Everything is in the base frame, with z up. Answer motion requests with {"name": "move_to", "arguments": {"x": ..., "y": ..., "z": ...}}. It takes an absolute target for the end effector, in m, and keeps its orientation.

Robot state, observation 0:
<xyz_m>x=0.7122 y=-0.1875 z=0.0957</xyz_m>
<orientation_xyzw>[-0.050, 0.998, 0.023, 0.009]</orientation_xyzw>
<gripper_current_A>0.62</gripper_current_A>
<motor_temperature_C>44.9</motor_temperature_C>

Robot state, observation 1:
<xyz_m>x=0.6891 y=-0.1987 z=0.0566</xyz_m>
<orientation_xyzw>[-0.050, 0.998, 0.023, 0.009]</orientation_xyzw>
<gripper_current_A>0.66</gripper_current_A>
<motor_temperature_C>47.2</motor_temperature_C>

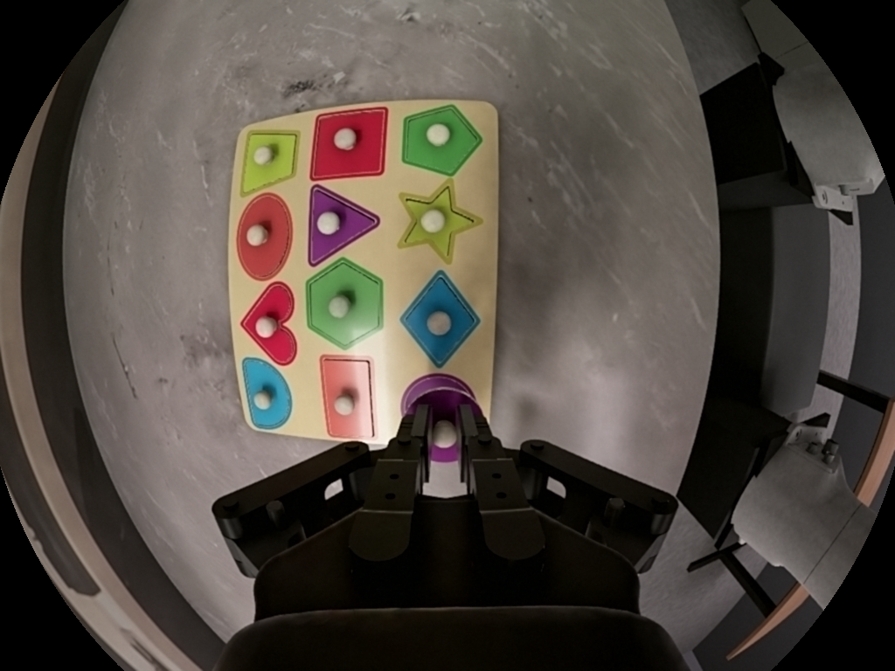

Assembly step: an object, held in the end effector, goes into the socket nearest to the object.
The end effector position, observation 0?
x=0.7122 y=-0.1875 z=0.0957

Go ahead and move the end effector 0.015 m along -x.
{"name": "move_to", "arguments": {"x": 0.6741, "y": -0.1987, "z": 0.0566}}

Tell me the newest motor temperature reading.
47.2 C
